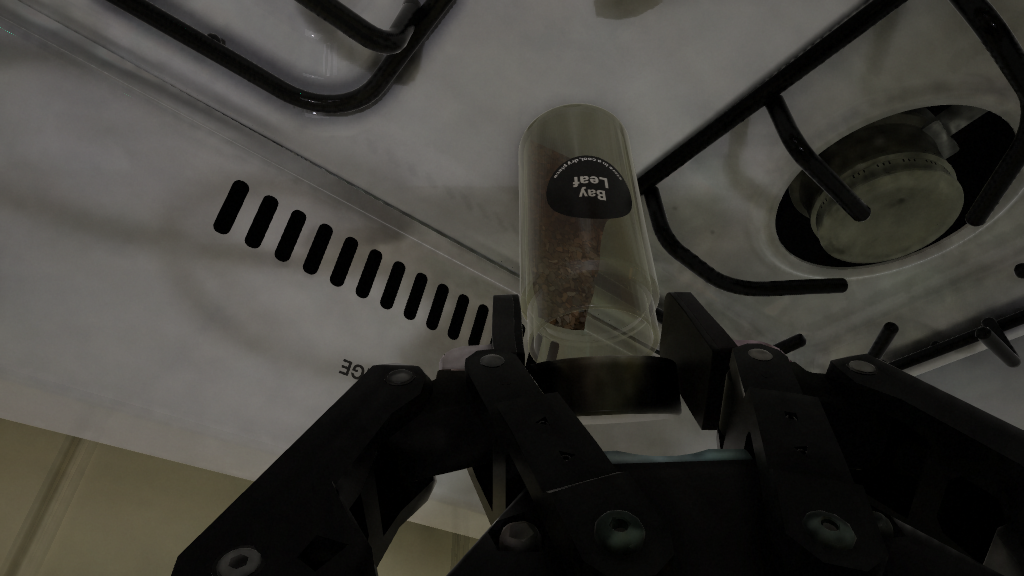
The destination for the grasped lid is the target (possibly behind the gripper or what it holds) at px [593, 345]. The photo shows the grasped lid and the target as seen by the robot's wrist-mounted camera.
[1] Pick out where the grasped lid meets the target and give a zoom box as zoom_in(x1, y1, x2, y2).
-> zoom_in(430, 180, 700, 450)
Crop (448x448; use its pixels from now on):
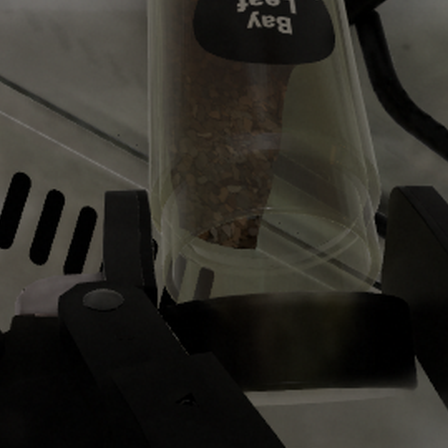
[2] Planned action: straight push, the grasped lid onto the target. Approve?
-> Not yet. Tilt the grasped lid's back end 23° towards the camera, pivoting on its leading end. Move the grasped lid 4 mm away from the camera. Then push it straight on.
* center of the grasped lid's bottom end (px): [272, 311]
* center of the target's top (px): [271, 274]
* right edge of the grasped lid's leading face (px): [407, 303]
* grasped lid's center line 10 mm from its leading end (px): [277, 373]
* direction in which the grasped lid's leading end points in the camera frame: [-0.04, -0.96, 0.27]
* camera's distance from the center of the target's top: 17.6 cm
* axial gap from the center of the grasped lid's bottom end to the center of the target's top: 10 mm
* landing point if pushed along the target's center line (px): [267, 260]
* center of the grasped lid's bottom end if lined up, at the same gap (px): [276, 325]
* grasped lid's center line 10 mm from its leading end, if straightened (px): [277, 366]
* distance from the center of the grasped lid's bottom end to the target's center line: 4 mm
